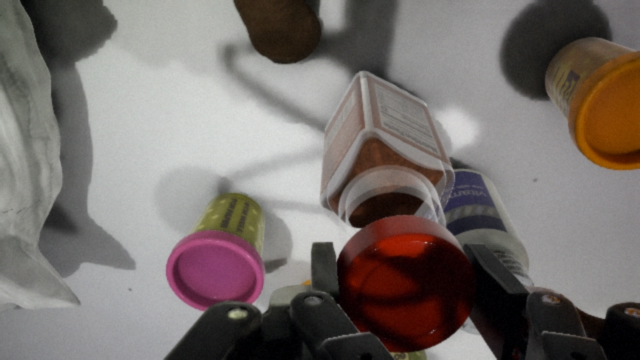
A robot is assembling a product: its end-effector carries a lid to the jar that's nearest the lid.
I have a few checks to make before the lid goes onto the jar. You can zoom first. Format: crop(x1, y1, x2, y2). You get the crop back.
crop(320, 140, 540, 360)
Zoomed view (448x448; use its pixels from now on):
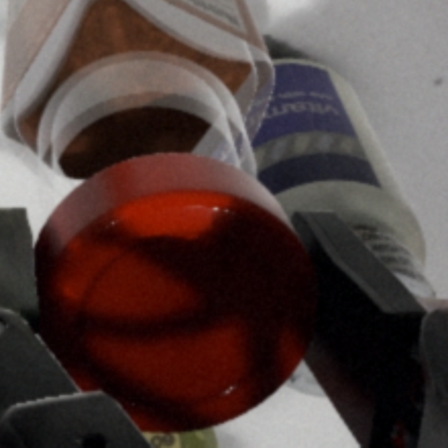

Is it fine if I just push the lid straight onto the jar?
No. Swing the lid's tail end 6° left and 8° away from the camera, pivoting on its leading end. Shift the lid 7 mm toward the camera. Then guide it straight on.
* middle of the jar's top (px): (146, 188)
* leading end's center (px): (162, 273)
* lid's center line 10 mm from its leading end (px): (174, 307)
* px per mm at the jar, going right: 5.8
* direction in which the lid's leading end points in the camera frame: [-0.04, -0.36, 0.93]
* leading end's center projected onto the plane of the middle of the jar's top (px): (153, 219)
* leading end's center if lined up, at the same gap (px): (154, 240)
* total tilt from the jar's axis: 10°
